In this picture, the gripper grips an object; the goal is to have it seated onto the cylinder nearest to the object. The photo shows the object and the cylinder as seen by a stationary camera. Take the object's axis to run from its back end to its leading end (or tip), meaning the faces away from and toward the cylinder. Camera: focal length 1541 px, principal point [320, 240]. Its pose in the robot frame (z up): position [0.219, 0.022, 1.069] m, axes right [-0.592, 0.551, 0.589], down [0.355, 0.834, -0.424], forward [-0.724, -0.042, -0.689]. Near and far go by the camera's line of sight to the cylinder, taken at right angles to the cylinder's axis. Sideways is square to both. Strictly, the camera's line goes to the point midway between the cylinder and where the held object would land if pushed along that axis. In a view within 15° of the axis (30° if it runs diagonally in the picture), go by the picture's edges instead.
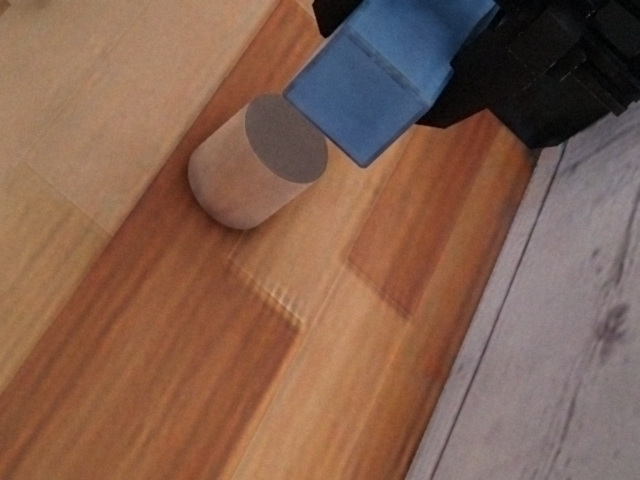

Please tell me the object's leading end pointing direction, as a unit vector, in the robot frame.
[0.02, 0.08, -1.00]

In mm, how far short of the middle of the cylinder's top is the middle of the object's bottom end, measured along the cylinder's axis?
34.7 mm

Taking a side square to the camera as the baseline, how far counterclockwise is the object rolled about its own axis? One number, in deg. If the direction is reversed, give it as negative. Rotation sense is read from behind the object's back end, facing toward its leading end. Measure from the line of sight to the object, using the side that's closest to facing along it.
5

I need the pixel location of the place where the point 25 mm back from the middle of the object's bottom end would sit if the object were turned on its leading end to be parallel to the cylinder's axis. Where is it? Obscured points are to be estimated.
[426, 25]

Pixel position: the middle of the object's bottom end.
[365, 75]

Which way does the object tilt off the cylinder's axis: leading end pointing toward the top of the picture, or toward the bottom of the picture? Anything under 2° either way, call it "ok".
Down

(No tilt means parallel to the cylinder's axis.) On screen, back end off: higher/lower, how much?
Higher, 5°

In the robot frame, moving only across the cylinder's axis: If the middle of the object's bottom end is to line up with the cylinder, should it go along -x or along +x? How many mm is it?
-x, 0.1 mm

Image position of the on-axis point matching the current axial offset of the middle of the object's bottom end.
[364, 74]

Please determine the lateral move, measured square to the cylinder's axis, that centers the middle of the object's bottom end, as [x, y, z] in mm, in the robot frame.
[-0.1, -0.3, 0.0]

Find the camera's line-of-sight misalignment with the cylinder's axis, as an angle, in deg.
48°

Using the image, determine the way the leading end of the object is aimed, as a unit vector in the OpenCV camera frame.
[-0.55, 0.50, 0.67]

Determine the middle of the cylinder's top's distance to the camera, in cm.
42.4 cm

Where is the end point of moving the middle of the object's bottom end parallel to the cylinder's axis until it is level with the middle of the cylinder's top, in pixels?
[287, 138]

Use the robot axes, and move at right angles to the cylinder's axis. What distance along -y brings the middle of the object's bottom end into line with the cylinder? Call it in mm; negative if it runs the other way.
0.3

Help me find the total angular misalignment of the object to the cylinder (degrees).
5°
